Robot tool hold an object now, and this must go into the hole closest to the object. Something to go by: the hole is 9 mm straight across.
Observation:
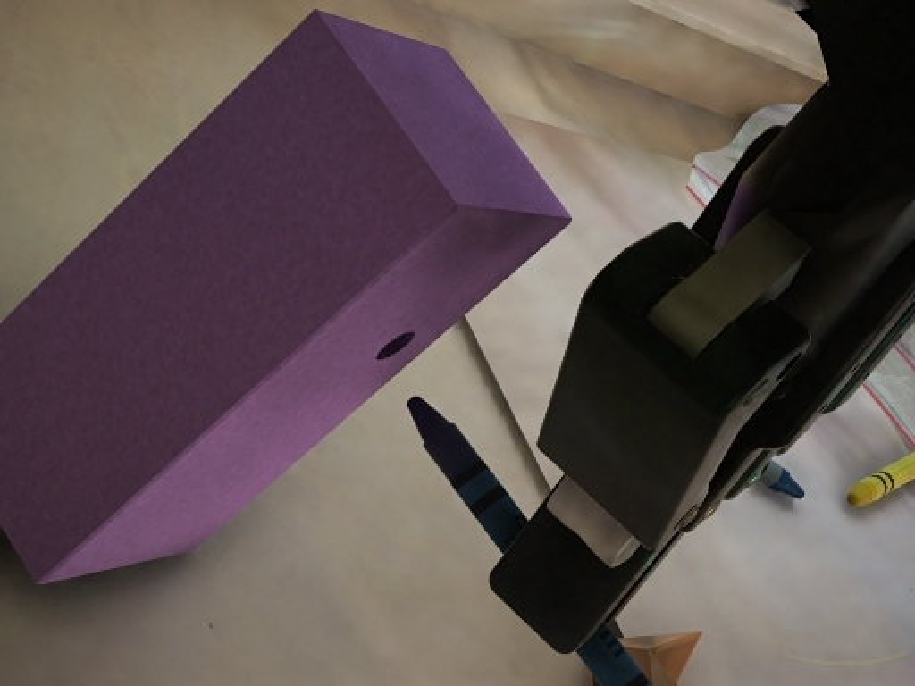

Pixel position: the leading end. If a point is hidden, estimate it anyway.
x=410, y=397

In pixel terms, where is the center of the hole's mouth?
x=395, y=345

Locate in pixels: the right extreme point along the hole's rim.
x=414, y=332

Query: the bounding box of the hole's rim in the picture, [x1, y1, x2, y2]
[375, 331, 414, 360]

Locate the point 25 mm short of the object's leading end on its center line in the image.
x=486, y=498

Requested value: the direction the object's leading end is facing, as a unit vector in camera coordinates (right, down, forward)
[-0.60, -0.78, 0.17]

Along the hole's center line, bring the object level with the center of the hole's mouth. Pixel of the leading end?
x=387, y=364

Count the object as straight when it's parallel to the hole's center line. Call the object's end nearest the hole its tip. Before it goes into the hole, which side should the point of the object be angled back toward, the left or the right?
It should be angled back toward the right.

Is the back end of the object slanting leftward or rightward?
It slants rightward.

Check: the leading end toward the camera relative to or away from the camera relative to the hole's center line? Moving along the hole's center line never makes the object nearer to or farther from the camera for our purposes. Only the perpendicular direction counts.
away

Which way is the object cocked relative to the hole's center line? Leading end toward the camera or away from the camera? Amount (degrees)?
toward, 4.7°

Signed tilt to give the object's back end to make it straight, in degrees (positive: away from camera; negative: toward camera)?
-4.7°
